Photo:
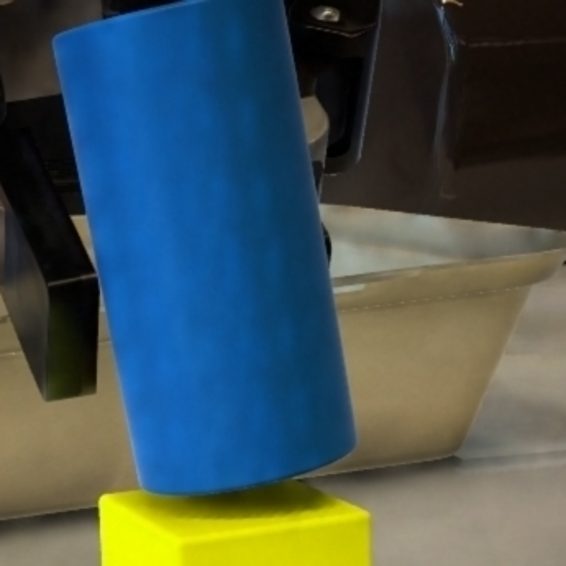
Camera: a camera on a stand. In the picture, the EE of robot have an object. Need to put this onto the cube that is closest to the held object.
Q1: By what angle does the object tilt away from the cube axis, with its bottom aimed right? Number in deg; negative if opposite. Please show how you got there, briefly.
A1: Bottom at (248, 466)
50 mm back along its center line: (175, 96)
If it were straight, that would be at (240, 87)
The difference has a component of 65.2 px left
At about 7.76 px/mm, that's 65.2 / 7.76 = 8.4 mm
Its top leans asin(8.4 / 50) = 10° that way, so its bottom points right
Answer: 10
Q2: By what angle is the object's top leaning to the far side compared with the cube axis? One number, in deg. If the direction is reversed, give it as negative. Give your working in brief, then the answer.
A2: If it were straight, the object would be seen about 77° from end-on
It's seen about 79° from end-on
Its top leans 79 - 77 = 2° to the far side, so its bottom points to the near side
Answer: 2
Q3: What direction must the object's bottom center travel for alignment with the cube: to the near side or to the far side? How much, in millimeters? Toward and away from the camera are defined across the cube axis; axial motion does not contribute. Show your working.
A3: Bottom at (248, 466), cube at (230, 501)
Gap along the axis ≈ 4.0 mm
Pushed straight on, it lands at (249, 495)
Its miss has a component of 6.0 px to the far side
Scale that way ≈ 1.82 px/mm
Offset = 6.0 / 1.82 = 3.3 mm
Answer: near side, 3.3 mm
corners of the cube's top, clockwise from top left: (95, 492), (278, 468), (375, 511), (175, 540)
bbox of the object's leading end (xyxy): [140, 437, 358, 497]
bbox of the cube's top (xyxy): [95, 468, 375, 540]
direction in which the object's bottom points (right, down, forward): [0.21, 0.96, 0.20]
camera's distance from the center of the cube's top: 24.2 cm
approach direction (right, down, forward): [0.05, 0.97, 0.26]
